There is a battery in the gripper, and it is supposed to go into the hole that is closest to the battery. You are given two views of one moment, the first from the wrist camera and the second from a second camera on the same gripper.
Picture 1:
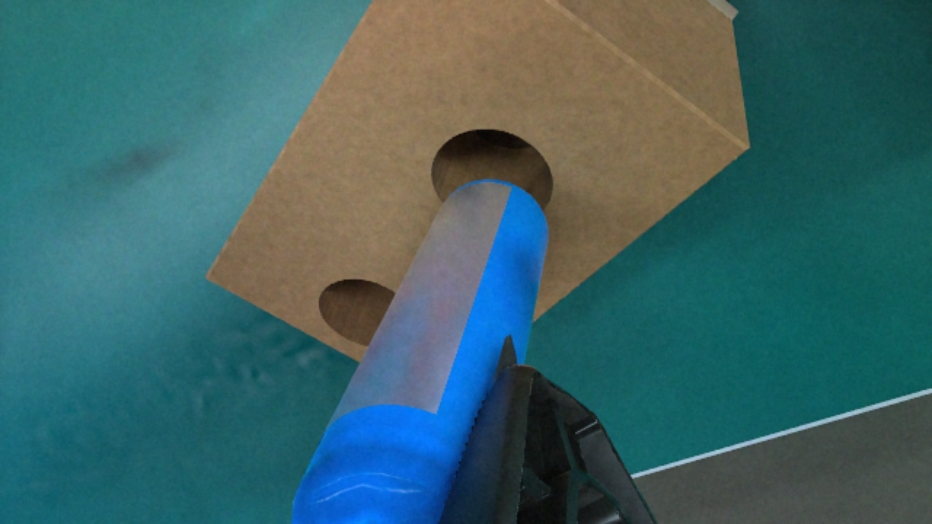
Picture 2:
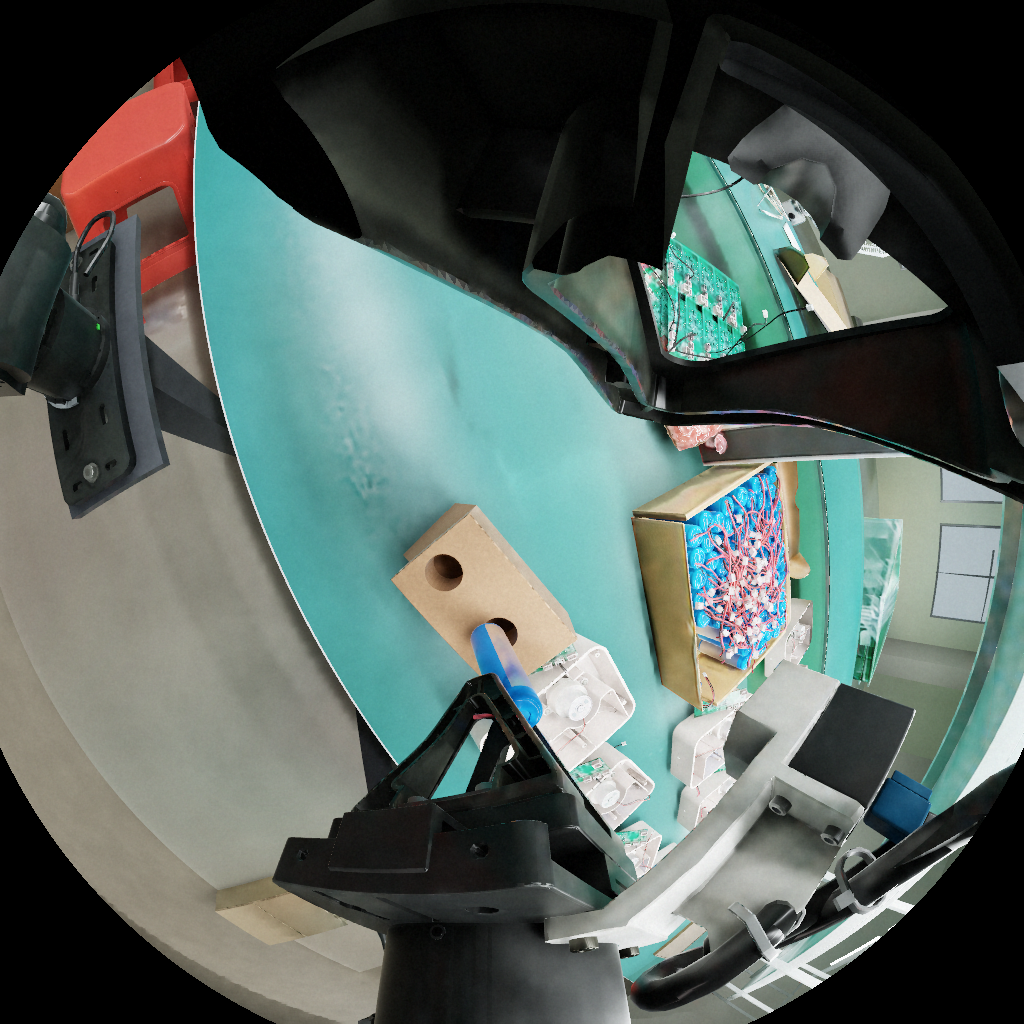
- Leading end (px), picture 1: [493, 229]
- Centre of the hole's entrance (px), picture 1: [491, 181]
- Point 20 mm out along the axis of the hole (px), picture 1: [469, 265]
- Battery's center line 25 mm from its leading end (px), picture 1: [465, 309]
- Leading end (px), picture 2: [487, 637]
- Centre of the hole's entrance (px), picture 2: [499, 634]
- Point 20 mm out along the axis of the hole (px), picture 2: [498, 651]
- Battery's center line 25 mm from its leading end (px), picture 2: [497, 662]
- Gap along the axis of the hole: 4.9 mm
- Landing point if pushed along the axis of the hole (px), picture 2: [487, 633]
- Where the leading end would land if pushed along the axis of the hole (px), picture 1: [497, 210]

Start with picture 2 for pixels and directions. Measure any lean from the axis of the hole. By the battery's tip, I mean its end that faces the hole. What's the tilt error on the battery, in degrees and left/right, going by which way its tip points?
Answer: 14.7° left

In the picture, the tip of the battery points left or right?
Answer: left

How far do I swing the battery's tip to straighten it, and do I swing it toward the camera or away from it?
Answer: 2.9°, away from the camera

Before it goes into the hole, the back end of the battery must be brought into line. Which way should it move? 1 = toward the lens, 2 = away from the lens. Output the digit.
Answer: 1

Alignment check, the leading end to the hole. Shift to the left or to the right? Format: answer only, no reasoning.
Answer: Right

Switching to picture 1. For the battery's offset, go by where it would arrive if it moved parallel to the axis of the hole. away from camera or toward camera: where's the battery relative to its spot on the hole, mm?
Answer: away from camera, 5.6 mm

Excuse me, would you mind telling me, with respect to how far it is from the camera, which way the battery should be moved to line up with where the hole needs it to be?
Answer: Nearer the camera

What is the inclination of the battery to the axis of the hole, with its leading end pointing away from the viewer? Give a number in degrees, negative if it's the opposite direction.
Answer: 14.8

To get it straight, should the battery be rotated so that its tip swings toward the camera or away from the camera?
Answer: Toward the camera
